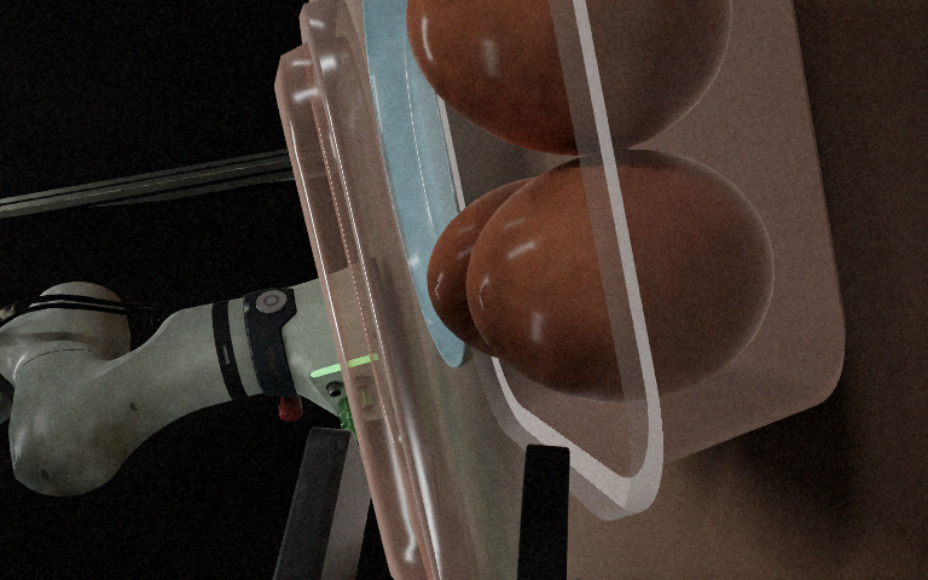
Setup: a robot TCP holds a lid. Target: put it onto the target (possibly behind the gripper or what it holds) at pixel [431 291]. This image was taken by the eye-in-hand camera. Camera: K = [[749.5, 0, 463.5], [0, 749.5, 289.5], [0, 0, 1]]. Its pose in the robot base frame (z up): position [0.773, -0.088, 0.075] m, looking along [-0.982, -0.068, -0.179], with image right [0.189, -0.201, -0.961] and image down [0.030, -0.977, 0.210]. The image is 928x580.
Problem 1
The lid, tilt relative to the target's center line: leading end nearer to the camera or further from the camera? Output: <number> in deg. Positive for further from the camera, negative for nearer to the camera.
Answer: -1
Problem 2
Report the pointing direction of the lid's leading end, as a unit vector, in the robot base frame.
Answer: [0.02, 0.02, -1.00]
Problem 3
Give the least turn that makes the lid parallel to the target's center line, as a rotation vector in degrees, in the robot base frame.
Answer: [-1, 1, 0]
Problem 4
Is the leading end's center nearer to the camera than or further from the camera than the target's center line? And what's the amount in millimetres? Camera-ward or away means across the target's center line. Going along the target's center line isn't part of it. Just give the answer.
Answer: Nearer, 2.5 mm
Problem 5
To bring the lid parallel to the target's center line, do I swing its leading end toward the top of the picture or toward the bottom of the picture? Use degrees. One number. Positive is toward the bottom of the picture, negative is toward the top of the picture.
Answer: 1
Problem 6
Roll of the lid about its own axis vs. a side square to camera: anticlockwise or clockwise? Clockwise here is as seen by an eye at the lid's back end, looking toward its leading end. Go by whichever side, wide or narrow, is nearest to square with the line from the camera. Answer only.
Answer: Clockwise
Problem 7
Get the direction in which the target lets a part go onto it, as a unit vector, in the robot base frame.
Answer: [0.00, 0.00, -1.00]
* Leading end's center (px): (394, 301)
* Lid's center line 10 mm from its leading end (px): (345, 312)
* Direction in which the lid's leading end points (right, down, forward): [0.96, -0.23, 0.16]
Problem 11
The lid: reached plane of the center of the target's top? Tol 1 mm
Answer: No
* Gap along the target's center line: 8.1 mm
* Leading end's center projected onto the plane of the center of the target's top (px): (433, 292)
